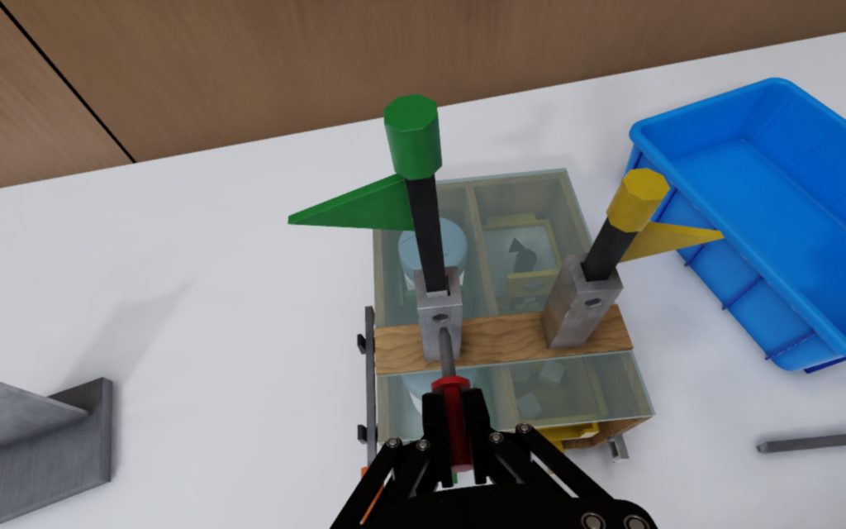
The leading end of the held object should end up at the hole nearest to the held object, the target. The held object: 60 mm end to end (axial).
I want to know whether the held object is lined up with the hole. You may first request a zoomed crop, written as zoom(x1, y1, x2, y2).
zoom(390, 280, 500, 390)
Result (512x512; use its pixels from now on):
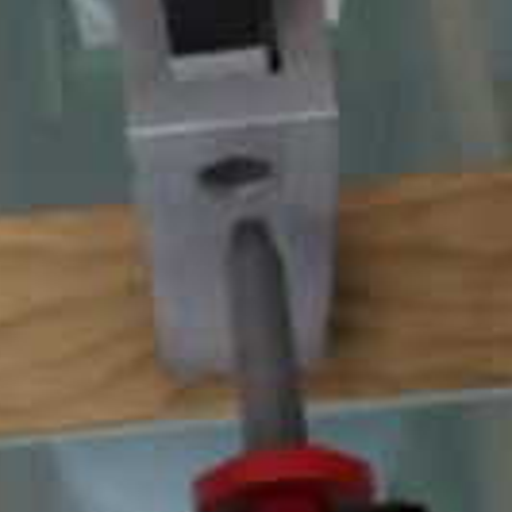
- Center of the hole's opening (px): (235, 177)
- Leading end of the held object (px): (248, 224)
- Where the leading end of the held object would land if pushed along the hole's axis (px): (244, 193)
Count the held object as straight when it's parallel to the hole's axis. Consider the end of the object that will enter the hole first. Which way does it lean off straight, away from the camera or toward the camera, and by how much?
Away from the camera, 7°
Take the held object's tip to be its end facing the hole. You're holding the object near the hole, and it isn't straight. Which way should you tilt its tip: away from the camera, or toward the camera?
toward
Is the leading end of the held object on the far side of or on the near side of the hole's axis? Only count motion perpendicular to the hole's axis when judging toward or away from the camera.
Far side
